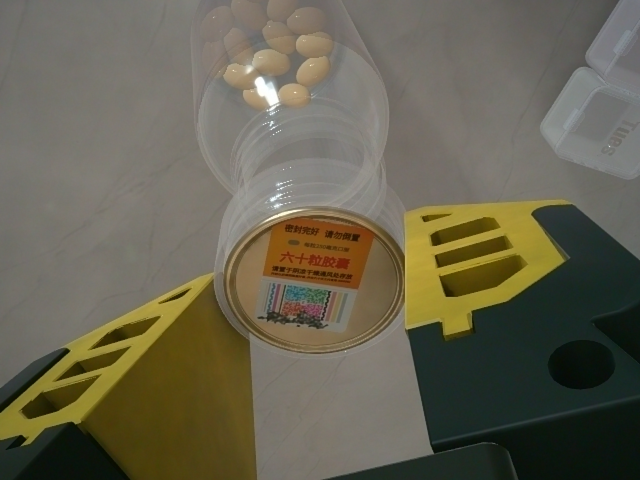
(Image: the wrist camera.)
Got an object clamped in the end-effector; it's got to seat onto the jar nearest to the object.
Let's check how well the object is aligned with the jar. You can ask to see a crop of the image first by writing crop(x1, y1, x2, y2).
crop(180, 100, 500, 420)
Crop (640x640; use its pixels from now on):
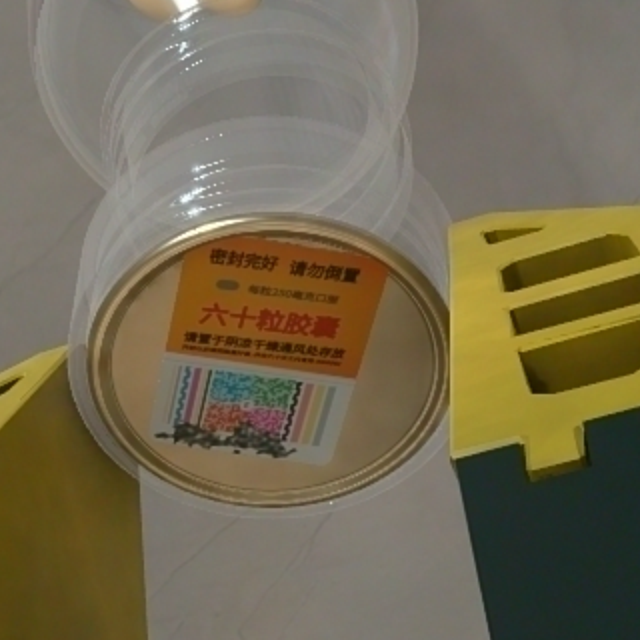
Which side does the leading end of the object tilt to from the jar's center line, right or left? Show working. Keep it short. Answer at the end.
Leading end at [271, 282]
10 mm back along its center line: [272, 342]
If it were straight, that would be at [287, 345]
The difference has a component of 13.5 px left
At about 10.35 px/mm, that's 13.5 / 10.35 = 1.3 mm
Its back end leans asin(1.3 / 10) = 7° that way, so its leading end points right
=> Right
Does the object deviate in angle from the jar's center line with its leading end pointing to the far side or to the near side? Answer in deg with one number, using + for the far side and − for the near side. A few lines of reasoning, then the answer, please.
If it were straight, the object would be seen about 39° from end-on
It's seen about 35° from end-on
Its back end leans 39 - 35 = 4° to the near side, so its leading end points to the far side
=> 4
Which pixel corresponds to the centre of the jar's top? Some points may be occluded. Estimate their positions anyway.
[267, 194]
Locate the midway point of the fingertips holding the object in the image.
[286, 327]
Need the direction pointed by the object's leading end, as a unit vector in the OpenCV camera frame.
[-0.02, -0.57, 0.82]
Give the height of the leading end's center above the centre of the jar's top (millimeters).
15.5
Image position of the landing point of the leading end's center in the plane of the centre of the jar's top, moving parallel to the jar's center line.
[249, 196]
